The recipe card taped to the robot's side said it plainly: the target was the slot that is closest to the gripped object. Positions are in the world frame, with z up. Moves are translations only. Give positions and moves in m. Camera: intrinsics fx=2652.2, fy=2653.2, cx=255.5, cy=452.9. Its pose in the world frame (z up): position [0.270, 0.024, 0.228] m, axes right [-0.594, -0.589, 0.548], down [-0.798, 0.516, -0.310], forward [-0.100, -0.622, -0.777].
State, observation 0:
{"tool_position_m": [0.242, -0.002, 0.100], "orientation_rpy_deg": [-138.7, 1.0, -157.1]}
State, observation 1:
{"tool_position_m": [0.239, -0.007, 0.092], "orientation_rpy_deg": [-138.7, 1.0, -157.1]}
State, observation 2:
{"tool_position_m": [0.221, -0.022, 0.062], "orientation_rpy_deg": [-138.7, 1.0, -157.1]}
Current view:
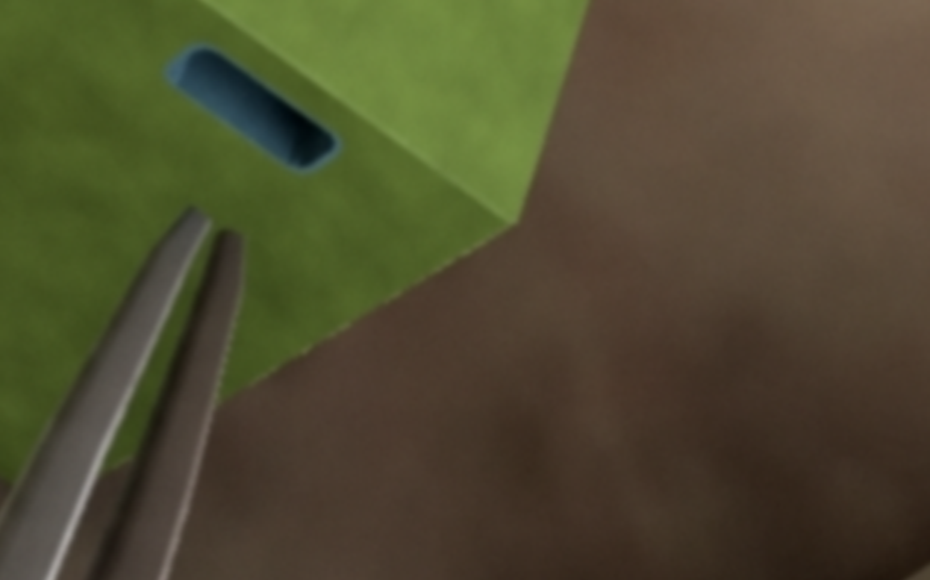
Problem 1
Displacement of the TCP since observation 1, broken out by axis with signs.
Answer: [-0.018, -0.015, -0.030]
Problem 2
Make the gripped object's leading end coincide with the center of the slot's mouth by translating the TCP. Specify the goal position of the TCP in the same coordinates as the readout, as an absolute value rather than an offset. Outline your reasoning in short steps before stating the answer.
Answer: Now at [0.221, -0.022, 0.062]
Move by [0.006, -0.004, 0.007]
x: 0.221 + 0.006 = 0.227
y: -0.022 - 0.004 = -0.026
z: 0.062 + 0.007 = 0.069
Final answer: [0.227, -0.026, 0.069]
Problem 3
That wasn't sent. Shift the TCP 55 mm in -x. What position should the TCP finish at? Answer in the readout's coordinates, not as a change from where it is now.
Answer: [0.166, -0.022, 0.062]
